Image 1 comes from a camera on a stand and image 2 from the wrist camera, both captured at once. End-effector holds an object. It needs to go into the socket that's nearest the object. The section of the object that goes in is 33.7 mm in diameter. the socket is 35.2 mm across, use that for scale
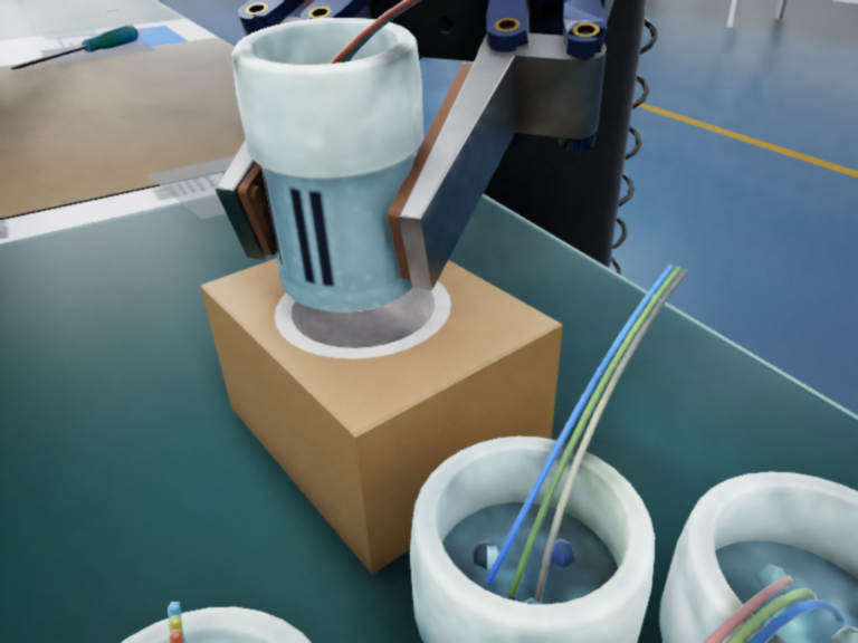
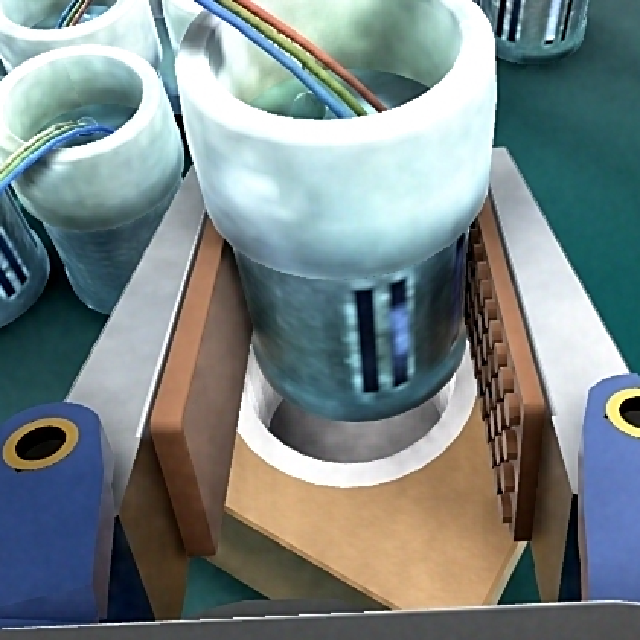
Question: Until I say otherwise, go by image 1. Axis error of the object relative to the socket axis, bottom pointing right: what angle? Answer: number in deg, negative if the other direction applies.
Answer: 1
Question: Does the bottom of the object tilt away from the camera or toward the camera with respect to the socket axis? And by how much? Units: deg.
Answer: away, 4°
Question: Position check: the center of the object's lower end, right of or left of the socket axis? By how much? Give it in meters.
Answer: left, 0.002 m
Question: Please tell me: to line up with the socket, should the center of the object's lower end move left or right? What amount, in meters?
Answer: right, 0.002 m
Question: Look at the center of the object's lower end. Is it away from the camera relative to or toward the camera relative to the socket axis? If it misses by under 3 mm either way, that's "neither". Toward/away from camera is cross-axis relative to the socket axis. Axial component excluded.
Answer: neither
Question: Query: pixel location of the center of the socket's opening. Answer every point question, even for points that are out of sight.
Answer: x=363, y=305
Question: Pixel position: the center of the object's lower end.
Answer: x=352, y=270
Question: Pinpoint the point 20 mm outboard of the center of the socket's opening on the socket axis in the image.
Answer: x=356, y=232
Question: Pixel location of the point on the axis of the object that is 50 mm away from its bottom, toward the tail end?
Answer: x=326, y=53
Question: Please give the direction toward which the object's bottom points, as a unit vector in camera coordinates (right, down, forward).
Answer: [0.03, 0.78, 0.62]
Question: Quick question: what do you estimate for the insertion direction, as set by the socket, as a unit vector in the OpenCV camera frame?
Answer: [0.03, 0.83, 0.56]
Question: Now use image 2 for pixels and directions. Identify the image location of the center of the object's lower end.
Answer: x=360, y=332
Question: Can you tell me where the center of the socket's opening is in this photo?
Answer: x=350, y=367
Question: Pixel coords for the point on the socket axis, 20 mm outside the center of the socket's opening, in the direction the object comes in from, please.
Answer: x=345, y=296
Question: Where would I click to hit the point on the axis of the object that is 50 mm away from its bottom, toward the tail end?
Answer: x=335, y=56
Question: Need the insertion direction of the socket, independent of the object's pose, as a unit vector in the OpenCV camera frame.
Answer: [0.02, 0.56, 0.83]
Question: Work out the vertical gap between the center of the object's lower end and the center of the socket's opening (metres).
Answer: 0.010 m
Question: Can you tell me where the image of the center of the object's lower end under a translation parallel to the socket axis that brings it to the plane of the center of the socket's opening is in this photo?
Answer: x=361, y=364
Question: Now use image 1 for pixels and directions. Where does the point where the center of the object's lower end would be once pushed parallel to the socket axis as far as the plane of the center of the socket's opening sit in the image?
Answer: x=355, y=305
